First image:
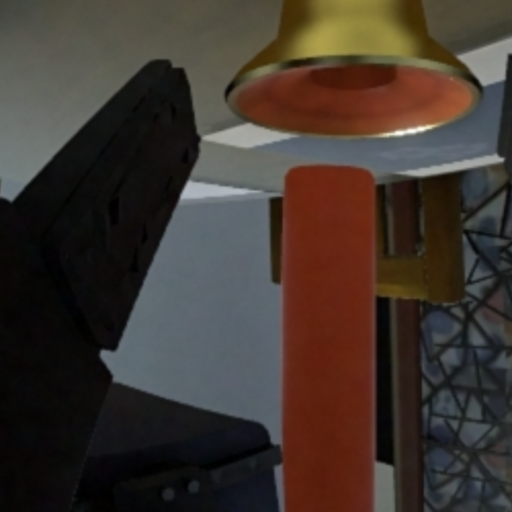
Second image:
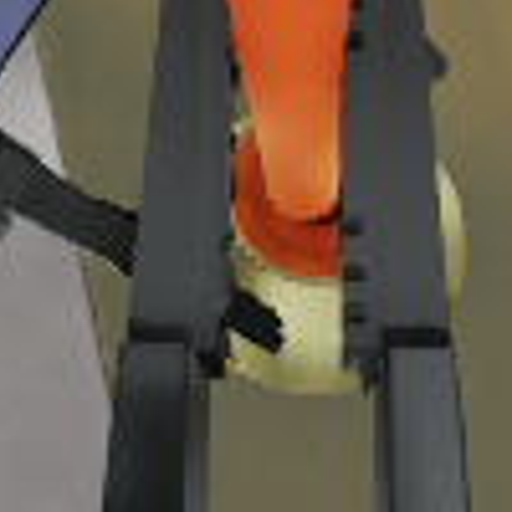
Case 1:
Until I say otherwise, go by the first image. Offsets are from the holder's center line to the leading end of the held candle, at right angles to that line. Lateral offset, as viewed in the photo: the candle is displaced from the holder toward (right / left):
Left

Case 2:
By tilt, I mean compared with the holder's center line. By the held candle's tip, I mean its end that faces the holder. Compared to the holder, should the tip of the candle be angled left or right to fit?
Left.

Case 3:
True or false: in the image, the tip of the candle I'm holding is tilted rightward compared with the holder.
True

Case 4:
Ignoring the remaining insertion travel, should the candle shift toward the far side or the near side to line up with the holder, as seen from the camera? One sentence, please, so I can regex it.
It should shift toward the far side.
